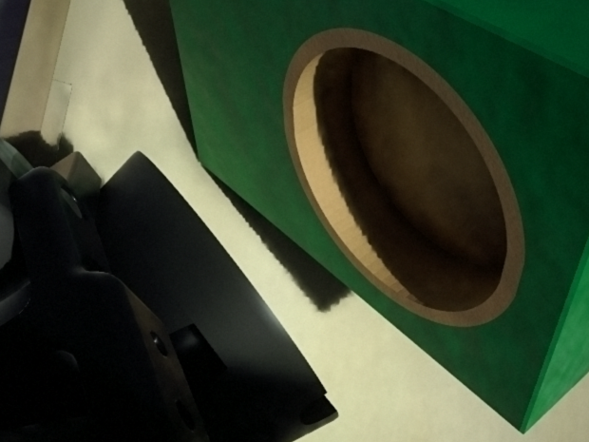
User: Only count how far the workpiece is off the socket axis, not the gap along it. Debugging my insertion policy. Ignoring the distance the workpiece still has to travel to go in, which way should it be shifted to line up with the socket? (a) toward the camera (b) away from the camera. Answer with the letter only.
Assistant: b
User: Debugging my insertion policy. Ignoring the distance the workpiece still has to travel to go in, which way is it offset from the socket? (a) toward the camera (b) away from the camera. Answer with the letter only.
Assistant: a
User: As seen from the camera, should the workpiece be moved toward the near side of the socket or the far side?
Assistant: far
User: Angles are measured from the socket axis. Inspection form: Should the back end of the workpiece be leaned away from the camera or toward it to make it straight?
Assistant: The back end should be leaned 14.7° toward the camera.
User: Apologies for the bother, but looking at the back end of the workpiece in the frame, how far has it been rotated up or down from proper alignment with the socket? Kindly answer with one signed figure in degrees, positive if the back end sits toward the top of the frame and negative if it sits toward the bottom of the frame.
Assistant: -4.2°
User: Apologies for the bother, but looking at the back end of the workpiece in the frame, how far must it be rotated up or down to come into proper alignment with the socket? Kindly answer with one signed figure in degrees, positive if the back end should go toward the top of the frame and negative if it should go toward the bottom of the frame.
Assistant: +4.2°
